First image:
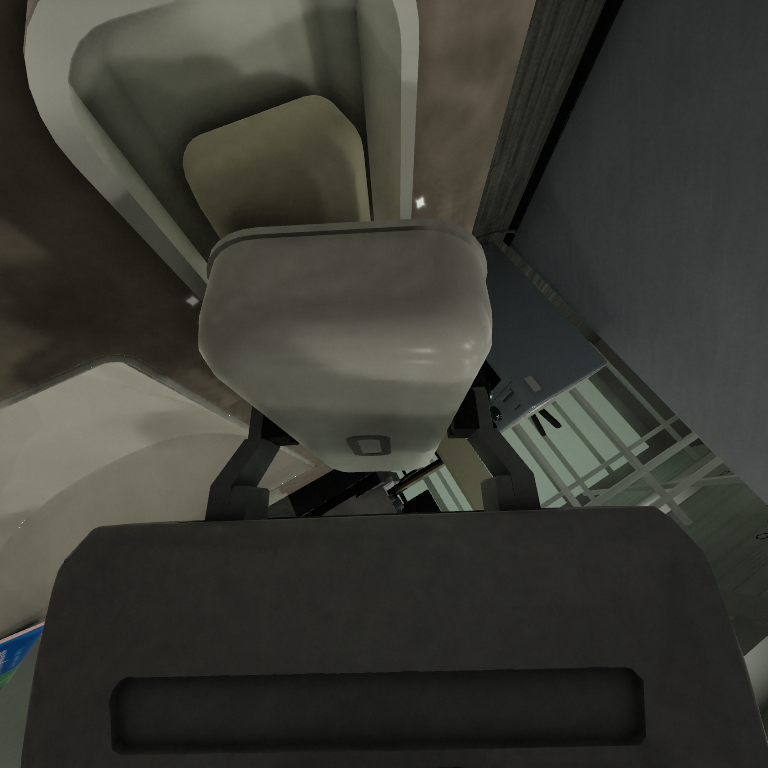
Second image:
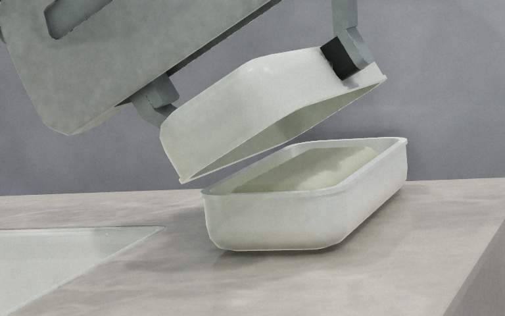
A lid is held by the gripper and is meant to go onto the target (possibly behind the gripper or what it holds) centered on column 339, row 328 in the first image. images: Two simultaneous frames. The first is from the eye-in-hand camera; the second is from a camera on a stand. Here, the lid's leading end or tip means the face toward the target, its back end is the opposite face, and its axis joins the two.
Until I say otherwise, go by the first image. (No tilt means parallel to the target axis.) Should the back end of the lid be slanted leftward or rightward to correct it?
It should be slanted rightward.

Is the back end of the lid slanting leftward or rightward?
It slants leftward.

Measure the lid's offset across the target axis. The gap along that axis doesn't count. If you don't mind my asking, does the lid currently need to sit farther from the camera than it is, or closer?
closer

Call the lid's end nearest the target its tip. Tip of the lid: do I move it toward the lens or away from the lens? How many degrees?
Toward the lens, 6°

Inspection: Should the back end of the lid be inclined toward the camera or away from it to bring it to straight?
The back end should be inclined 6° away from the camera.
